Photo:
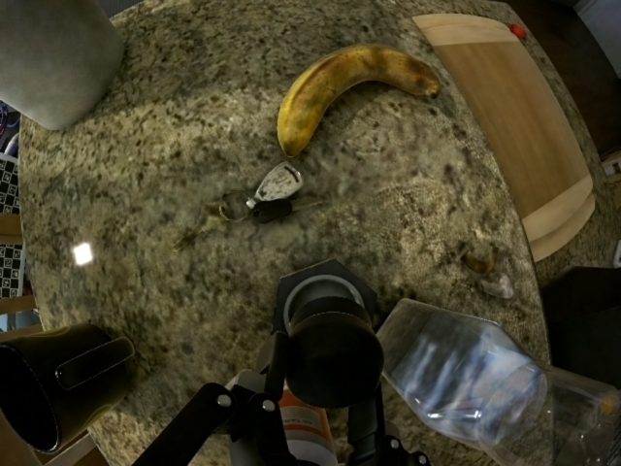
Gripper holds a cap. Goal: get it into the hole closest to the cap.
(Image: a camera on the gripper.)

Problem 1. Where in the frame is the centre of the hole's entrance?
[324, 315]
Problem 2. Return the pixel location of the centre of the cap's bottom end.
[330, 329]
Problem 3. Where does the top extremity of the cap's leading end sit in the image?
[331, 295]
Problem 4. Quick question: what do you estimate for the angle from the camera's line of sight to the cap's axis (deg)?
39.5
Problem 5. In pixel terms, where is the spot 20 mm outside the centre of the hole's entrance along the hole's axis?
[328, 321]
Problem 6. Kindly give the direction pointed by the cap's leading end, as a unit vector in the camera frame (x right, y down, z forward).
[0.03, -0.34, 0.94]
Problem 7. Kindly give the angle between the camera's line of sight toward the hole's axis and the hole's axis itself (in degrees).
12.3
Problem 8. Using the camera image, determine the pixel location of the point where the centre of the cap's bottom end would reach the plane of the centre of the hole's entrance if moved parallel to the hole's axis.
[325, 321]
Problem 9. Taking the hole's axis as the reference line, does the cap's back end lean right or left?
left
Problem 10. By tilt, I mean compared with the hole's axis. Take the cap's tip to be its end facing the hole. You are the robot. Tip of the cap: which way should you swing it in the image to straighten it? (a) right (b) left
b
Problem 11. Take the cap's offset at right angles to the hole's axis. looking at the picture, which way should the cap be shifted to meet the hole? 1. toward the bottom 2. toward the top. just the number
2
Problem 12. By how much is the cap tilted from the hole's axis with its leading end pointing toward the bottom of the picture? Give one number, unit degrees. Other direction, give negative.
-26.1
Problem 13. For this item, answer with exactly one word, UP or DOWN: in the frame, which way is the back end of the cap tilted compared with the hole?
DOWN
